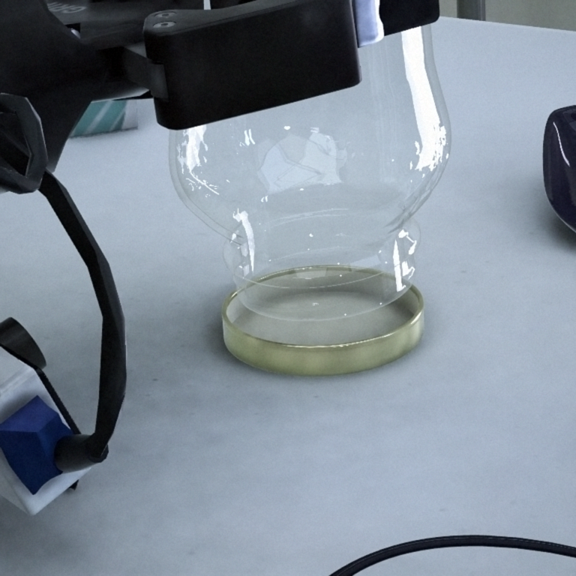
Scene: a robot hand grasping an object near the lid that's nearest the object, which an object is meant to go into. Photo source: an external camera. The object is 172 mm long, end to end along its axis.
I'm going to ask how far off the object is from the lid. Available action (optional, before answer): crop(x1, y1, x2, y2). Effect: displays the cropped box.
crop(140, 70, 460, 390)
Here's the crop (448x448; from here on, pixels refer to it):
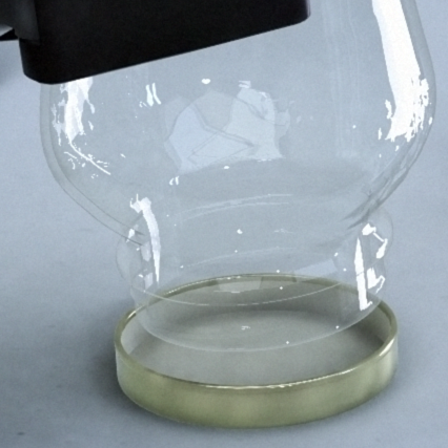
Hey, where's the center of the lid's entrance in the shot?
(255, 327)
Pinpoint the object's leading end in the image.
(261, 299)
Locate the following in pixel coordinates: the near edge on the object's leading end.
(263, 352)
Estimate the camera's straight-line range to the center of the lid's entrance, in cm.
65.6 cm
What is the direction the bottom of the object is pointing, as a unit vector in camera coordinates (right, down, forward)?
[0.12, 0.91, 0.40]
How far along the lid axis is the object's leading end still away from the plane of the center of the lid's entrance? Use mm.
5.9 mm
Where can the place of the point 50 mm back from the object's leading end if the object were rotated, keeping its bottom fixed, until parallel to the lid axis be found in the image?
(251, 96)
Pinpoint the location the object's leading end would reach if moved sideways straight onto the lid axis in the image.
(254, 304)
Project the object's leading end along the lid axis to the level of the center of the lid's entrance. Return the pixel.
(262, 322)
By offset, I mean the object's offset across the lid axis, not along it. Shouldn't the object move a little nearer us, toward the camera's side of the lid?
Yes
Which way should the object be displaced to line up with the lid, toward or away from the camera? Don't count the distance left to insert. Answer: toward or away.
toward
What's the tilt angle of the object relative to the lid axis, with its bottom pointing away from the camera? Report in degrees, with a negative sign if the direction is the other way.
1
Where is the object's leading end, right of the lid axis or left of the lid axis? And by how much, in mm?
Right, 1.6 mm
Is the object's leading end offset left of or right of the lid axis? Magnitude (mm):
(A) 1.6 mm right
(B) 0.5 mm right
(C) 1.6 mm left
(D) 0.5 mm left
A
